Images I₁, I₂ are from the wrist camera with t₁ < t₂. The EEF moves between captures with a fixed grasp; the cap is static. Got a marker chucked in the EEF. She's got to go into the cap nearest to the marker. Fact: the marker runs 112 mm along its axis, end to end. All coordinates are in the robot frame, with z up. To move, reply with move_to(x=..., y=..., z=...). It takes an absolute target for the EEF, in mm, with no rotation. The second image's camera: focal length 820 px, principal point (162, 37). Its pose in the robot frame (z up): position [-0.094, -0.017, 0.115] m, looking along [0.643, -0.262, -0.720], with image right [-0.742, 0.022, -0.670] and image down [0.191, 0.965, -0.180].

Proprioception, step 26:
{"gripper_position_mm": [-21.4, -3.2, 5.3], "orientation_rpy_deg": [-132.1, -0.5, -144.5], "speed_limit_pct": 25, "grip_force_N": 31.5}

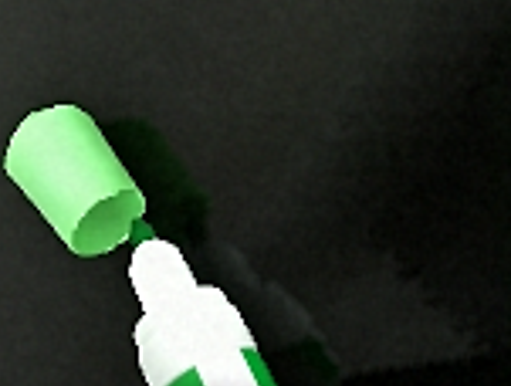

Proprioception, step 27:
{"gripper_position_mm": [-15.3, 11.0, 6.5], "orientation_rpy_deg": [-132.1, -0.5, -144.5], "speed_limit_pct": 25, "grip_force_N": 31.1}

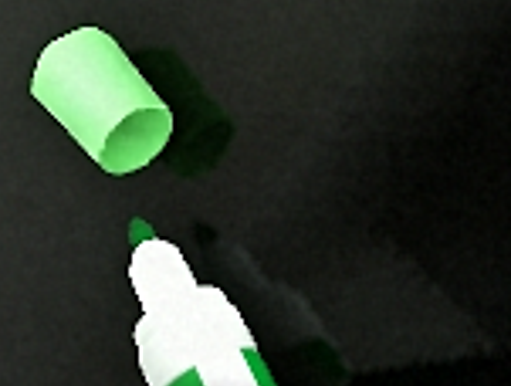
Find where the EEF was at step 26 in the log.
[-21.4, -3.2, 5.3]
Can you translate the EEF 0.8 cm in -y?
move_to(x=-15.3, y=3.0, z=6.5)
